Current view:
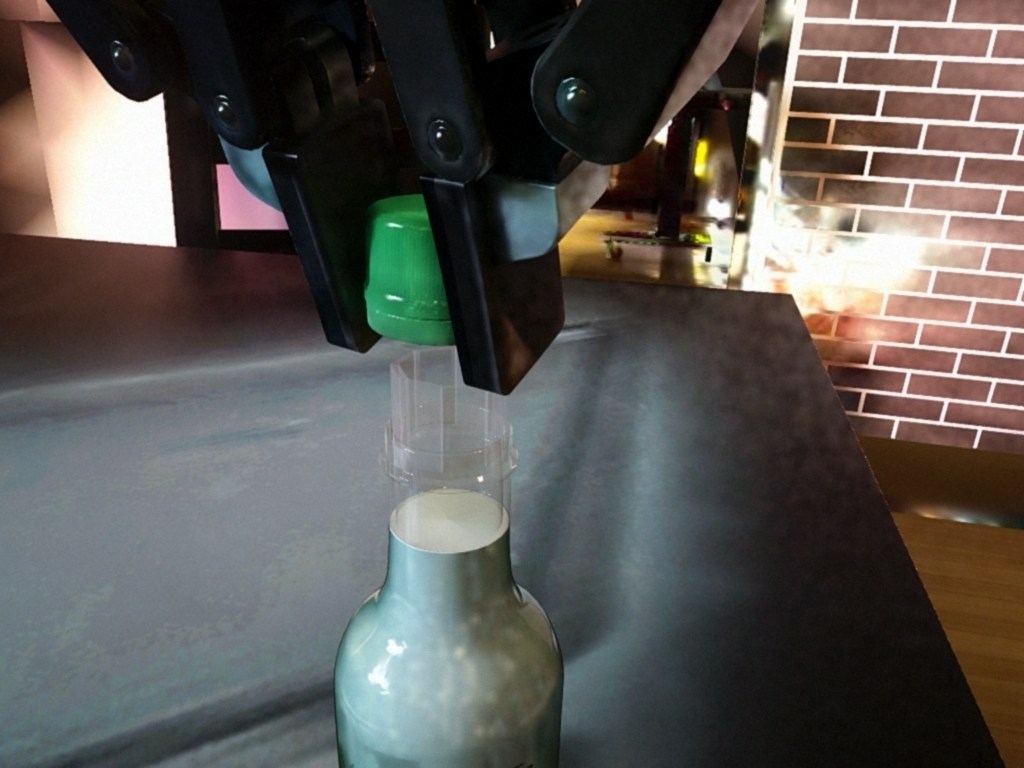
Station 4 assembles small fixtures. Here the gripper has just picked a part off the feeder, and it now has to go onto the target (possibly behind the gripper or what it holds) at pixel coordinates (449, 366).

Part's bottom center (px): (442, 321)
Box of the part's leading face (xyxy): [367, 300, 515, 346]
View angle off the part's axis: 72 degrees
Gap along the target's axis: 8.8 mm
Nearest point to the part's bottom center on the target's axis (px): (449, 318)
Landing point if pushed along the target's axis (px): (442, 369)
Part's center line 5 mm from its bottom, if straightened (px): (442, 293)
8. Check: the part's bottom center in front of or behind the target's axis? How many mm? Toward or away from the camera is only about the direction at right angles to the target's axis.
In front, 1.6 mm
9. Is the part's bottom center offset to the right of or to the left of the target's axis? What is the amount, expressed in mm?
Left, 1.2 mm
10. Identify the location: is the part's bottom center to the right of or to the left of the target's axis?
Left
